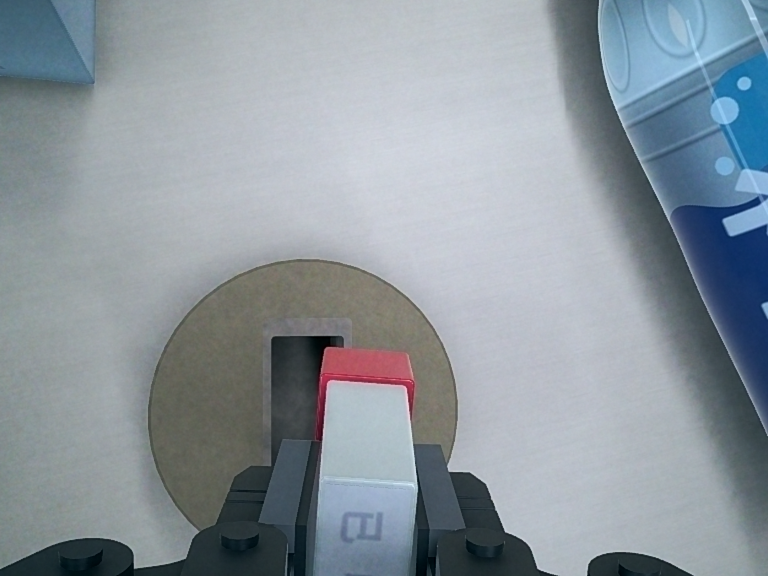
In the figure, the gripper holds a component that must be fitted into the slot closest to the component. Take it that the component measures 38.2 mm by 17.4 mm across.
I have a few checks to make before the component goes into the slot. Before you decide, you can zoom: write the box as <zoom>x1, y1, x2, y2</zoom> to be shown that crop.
<zoom>240, 236, 580, 576</zoom>
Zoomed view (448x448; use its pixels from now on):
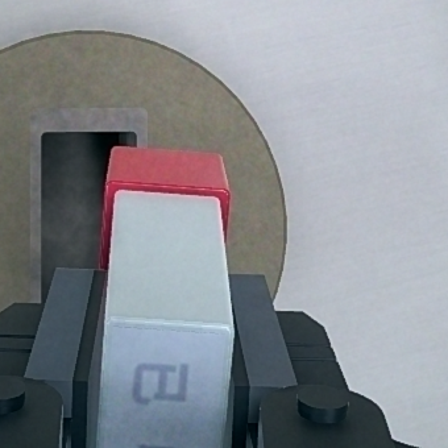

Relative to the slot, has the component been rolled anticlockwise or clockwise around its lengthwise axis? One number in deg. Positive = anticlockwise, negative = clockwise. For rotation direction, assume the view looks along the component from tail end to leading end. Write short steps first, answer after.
Across its leading end, its midline runs from (103, 262) to (212, 269)
Matched to the slot, that would run from (102, 265) to (212, 266)
So it's rolled about 4° clockwise
Final answer: -4

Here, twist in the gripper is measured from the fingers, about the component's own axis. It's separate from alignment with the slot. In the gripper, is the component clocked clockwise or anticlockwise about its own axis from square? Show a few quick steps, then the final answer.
Across its leading end, its midline runs from (103, 262) to (212, 269)
Square in the fingers, that would run from (102, 264) to (212, 267)
So it's rolled about 2° clockwise
Final answer: clockwise

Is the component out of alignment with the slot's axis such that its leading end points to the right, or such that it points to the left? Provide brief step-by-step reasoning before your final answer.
Leading end at (157, 265)
50 mm back along its center line: (157, 406)
If it were straight, that would be at (220, 339)
The difference has a component of 60.7 px to the left
At about 8.46 px/mm, that's 60.7 / 8.46 = 7.2 mm
Its tail end leans asin(7.2 / 50) = 8° that way, so its leading end points to the right
Final answer: right

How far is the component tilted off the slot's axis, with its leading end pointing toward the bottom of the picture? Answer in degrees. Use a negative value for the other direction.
-9

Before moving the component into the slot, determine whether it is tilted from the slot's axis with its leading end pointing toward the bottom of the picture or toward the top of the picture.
up
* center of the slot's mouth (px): (89, 234)
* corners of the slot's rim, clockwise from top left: (41, 132), (136, 131), (136, 335), (41, 339)

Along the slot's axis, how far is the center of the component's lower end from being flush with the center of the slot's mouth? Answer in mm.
Unclear when looking along the axis: about 26 to 49 mm. A side view would help.
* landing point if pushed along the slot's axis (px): (130, 233)
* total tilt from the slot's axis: 12°
